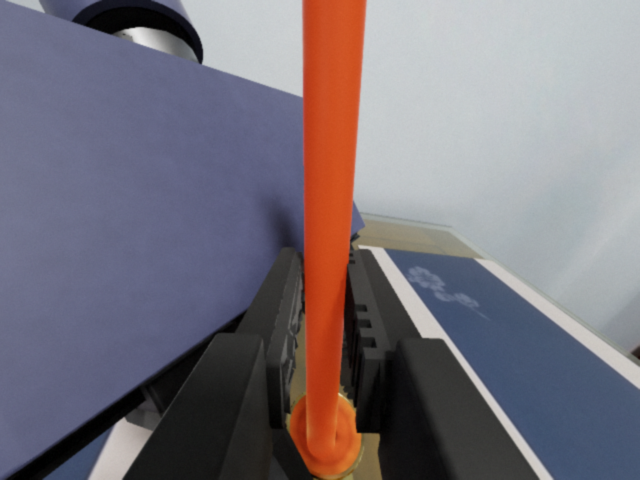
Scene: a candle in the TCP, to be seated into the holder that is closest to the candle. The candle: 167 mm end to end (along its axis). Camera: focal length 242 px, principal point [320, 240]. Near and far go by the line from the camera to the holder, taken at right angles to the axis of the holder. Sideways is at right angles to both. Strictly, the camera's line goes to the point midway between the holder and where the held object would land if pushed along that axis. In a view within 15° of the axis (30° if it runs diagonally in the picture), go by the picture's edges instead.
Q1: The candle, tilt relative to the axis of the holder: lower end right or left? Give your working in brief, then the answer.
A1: Lower end at [320, 442]
50 mm back along its center line: [323, 359]
If it were straight, that would be at [354, 365]
The difference has a component of 30.3 px left
At about 3.25 px/mm, that's 30.3 / 3.25 = 9.3 mm
Its top leans asin(9.3 / 50) = 11° that way, so its lower end points right
Final answer: right

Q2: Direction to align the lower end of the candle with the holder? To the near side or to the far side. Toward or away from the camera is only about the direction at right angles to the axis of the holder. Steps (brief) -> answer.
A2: Lower end at [320, 442], holder at [326, 426]
Gap along the axis ≈ 1.1 mm
Pushed straight in, it lands at [320, 443]
Its miss has a component of 17.1 px to the near side
Scale that way ≈ 2.54 px/mm
Offset = 17.1 / 2.54 = 6.7 mm
Final answer: far side

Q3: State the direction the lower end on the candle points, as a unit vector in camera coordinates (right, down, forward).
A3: [-0.01, 0.90, 0.44]
